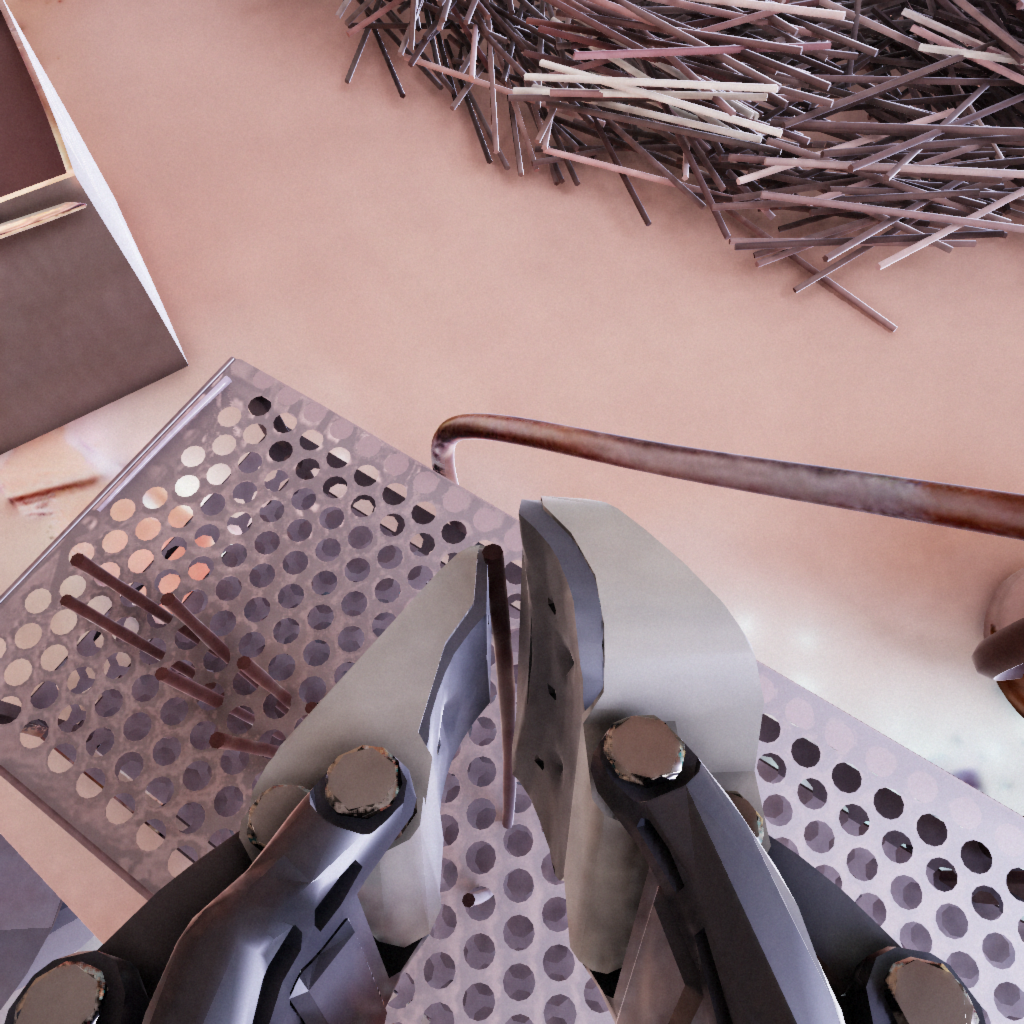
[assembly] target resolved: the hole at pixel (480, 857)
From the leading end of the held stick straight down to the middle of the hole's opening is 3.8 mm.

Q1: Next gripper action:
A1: Tilt the held stick's back end 16° down in the image, pivoting on its leading end. Shift the held stick 7 mm left and 8 mm down in the image. Then slide it straight in.
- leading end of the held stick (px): [507, 823]
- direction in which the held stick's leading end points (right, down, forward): [0.01, 0.65, 0.76]
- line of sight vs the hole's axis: 3°
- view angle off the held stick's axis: 18°
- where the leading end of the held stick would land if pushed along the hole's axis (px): [508, 824]
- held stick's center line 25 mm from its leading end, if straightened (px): [504, 818]
